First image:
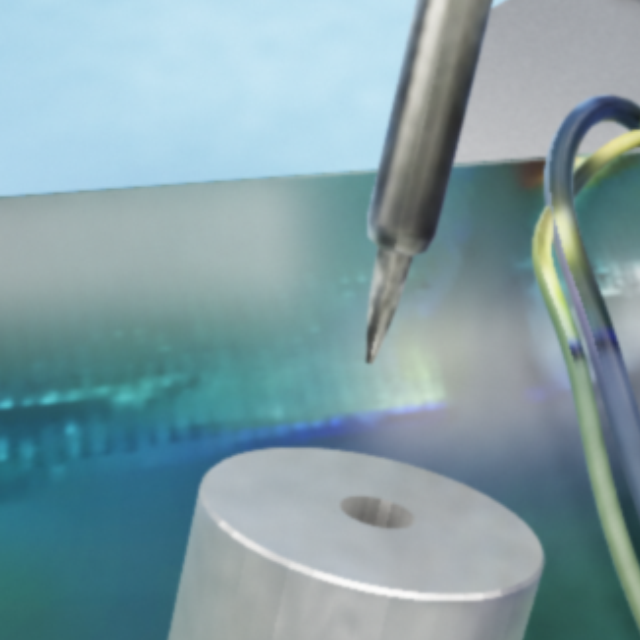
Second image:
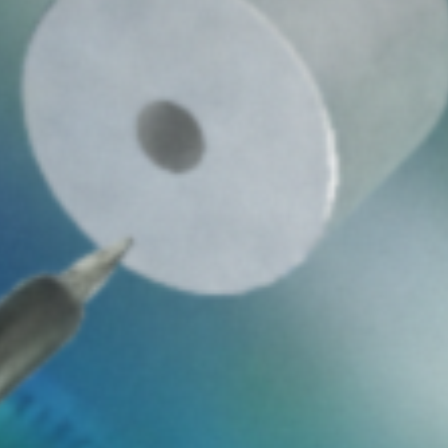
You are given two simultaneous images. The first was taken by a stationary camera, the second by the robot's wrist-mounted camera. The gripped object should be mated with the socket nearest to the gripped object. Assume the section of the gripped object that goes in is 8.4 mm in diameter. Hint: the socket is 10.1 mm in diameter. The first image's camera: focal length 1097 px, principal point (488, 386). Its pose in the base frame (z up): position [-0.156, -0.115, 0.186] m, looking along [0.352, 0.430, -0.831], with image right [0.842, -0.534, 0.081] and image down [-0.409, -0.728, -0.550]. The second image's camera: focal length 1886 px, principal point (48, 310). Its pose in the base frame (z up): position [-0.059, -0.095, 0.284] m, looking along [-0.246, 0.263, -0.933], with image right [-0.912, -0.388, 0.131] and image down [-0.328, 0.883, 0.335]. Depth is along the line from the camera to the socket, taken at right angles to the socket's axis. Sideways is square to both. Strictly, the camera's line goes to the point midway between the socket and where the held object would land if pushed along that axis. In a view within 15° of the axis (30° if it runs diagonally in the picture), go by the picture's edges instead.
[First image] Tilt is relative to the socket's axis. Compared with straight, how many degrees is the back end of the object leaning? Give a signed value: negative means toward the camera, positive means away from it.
+2°
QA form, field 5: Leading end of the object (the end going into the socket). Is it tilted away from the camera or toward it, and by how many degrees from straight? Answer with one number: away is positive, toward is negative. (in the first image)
-2°
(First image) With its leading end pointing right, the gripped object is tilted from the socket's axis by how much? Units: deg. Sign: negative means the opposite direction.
0
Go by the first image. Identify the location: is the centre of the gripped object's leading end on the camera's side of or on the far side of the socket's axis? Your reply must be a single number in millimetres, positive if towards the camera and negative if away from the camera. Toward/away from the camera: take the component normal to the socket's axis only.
4
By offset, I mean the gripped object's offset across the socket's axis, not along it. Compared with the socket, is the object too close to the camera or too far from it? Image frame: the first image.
Too close
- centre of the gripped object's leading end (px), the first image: (369, 363)
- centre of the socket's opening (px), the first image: (377, 512)
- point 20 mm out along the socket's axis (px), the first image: (413, 368)
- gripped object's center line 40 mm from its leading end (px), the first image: (447, 33)
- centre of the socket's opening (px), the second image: (169, 137)
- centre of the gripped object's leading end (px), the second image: (129, 240)
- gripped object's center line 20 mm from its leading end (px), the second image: (32, 322)
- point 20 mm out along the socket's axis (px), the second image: (85, 206)
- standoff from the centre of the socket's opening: 20 mm
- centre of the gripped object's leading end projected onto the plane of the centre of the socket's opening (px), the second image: (214, 167)
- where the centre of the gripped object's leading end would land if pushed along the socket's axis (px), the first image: (333, 514)
